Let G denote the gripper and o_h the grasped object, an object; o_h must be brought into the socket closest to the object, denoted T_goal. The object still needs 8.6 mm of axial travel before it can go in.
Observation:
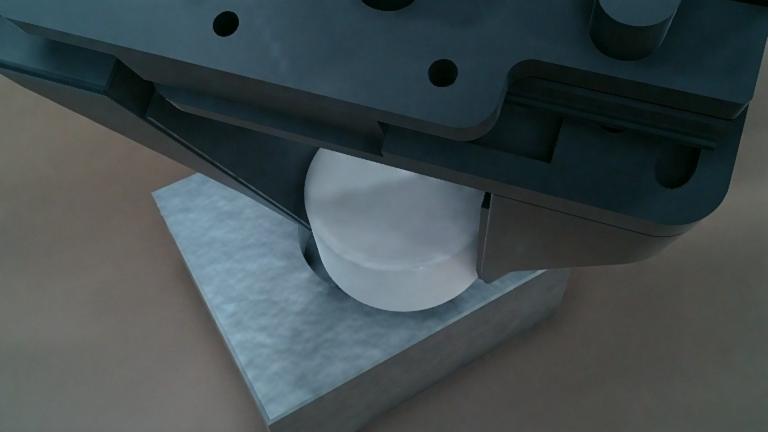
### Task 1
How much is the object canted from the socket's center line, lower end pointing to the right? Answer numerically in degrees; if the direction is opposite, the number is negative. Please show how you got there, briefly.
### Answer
Lower end at (404, 230)
10 mm back along its center line: (402, 206)
If it were straight, that would be at (404, 201)
The difference has a component of 2.5 px to the left
At about 4.75 px/mm, that's 2.5 / 4.75 = 0.5 mm
Its upper end leans asin(0.5 / 10) = 3° that way, so its lower end points to the right
So: 3
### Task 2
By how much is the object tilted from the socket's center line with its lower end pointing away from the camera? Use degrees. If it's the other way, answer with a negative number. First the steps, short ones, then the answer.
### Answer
Lower end at (404, 230)
10 mm back along its center line: (402, 206)
If it were straight, that would be at (404, 201)
The difference has a component of 4.9 px nearer to the camera
At about 3.68 px/mm, that's 4.9 / 3.68 = 1.3 mm
Its upper end leans asin(1.3 / 10) = 7° that way, so its lower end points further from the camera
So: 7
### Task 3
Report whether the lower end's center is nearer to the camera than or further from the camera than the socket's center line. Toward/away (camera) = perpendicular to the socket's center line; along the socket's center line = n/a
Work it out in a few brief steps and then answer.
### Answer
Lower end at (404, 230), socket at (383, 225)
Gap along the axis ≈ 8.6 mm
Pushed straight in, it lands at (405, 252)
Its miss has a component of 27.8 px nearer to the camera
Scale that way ≈ 3.41 px/mm
Offset = 27.8 / 3.41 = 8.2 mm
So: nearer
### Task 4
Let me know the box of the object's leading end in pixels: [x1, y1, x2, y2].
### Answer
[317, 158, 493, 311]
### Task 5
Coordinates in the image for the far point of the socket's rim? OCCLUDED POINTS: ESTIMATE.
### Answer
(382, 162)
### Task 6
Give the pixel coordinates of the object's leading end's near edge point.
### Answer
(408, 312)
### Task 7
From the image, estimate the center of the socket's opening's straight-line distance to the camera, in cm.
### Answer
16.4 cm
